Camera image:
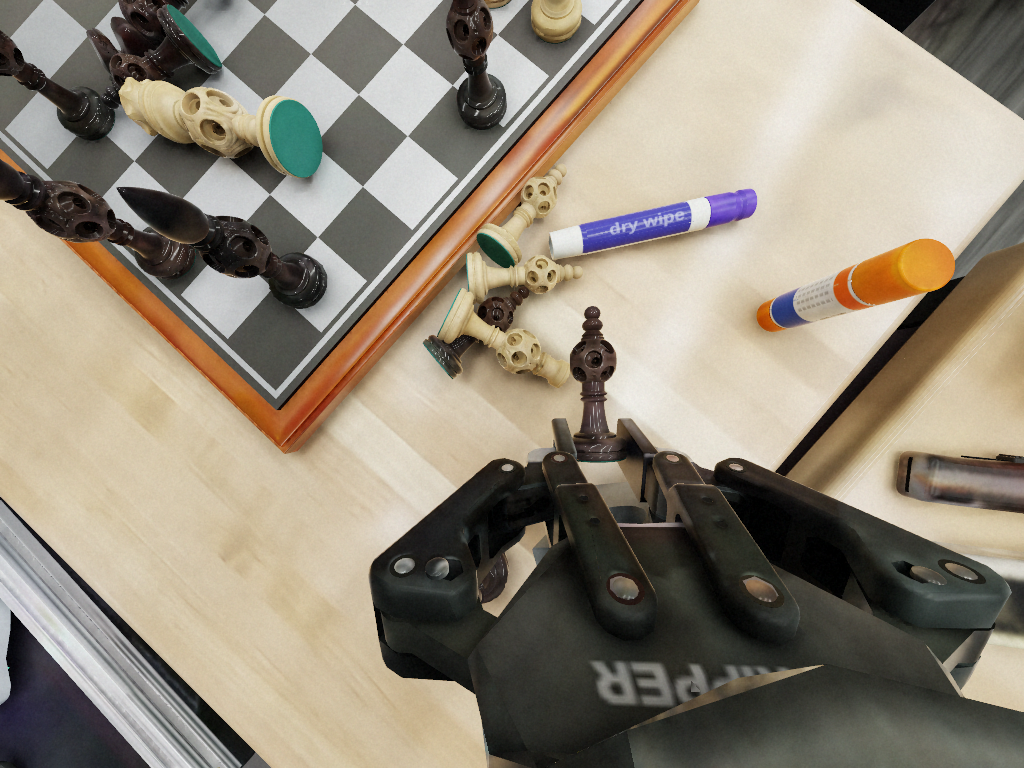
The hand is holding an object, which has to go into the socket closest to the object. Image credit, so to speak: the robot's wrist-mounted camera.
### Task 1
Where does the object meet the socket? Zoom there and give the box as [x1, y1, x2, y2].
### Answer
[350, 230, 710, 590]
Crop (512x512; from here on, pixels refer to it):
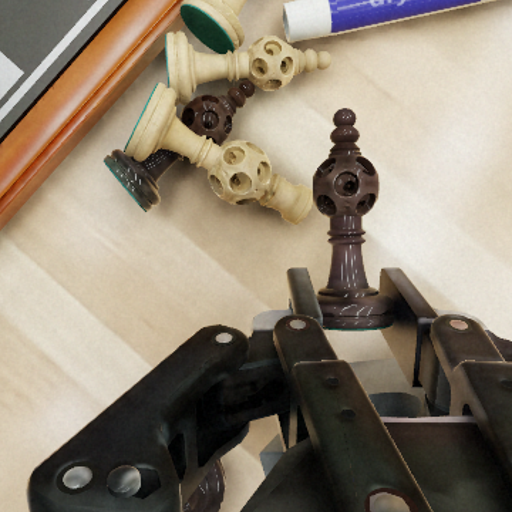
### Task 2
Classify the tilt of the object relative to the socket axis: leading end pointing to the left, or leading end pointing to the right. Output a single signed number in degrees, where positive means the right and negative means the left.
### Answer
-14
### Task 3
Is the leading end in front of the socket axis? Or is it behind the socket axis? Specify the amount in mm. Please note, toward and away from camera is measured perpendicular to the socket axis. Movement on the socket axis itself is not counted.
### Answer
Behind, 5 mm
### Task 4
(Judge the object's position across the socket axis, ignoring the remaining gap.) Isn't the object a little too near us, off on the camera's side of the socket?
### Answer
No
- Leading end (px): (348, 323)
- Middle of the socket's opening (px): (372, 411)
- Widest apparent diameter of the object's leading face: 91 px
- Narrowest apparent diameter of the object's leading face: 15 px
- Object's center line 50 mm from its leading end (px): (342, 167)
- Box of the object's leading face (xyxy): [304, 316, 394, 331]
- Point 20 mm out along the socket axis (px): (353, 348)
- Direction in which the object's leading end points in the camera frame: [0.02, 1.00, -0.04]
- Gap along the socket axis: 27 mm
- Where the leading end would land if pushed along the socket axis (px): (372, 404)
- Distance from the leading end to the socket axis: 5 mm
